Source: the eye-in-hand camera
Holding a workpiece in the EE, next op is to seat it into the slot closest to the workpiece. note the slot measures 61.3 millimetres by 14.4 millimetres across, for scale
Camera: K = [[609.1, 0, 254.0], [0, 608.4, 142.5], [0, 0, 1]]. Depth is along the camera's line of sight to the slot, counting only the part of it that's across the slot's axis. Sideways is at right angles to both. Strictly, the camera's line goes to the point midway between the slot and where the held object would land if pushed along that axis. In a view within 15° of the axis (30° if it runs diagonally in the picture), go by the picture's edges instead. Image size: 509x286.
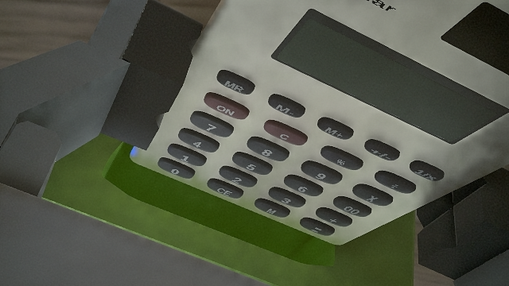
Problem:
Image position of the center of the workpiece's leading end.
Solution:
x=237, y=194
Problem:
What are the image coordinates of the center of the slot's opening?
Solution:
x=227, y=206
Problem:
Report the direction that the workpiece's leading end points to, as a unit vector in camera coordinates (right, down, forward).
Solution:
[-0.41, 0.38, 0.83]
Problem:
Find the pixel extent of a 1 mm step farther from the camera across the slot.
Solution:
3.4
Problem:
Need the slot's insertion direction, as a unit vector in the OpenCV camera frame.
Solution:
[-0.42, 0.48, 0.77]
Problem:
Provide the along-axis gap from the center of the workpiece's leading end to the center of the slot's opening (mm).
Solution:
6.6
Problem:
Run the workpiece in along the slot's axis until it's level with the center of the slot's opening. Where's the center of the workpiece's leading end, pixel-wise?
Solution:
x=226, y=205
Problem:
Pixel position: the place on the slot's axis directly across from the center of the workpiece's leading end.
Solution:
x=238, y=195
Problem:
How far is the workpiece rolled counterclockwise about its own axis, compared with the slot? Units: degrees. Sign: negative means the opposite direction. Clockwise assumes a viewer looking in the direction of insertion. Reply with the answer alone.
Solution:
0
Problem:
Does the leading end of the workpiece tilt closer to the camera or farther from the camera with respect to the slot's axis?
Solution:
Farther
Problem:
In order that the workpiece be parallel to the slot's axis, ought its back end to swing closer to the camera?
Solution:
No
